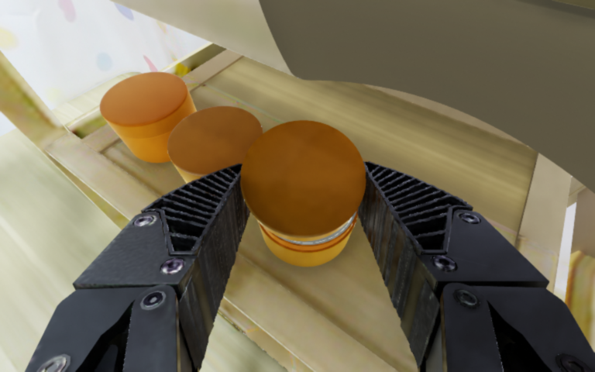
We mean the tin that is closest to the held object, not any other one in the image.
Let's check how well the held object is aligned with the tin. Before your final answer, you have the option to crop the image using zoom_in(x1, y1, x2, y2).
zoom_in(190, 80, 400, 290)
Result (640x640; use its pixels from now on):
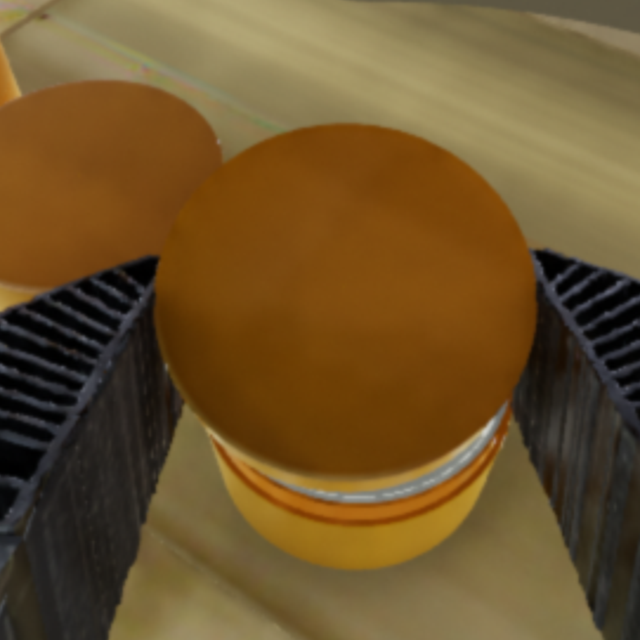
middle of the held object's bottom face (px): (344, 314)
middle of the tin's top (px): (357, 354)
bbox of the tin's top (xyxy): [199, 234, 514, 503]
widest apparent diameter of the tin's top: 315 px
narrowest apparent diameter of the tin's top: 268 px
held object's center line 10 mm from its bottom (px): (344, 289)
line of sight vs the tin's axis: 32°
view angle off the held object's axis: 20°
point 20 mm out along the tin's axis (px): (360, 278)
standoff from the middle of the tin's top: 11.1 mm
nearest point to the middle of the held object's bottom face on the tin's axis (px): (358, 314)
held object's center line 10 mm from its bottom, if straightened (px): (345, 273)
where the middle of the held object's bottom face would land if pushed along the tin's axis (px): (343, 354)

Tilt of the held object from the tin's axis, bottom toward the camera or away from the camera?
away
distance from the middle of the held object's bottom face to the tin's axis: 2.1 mm
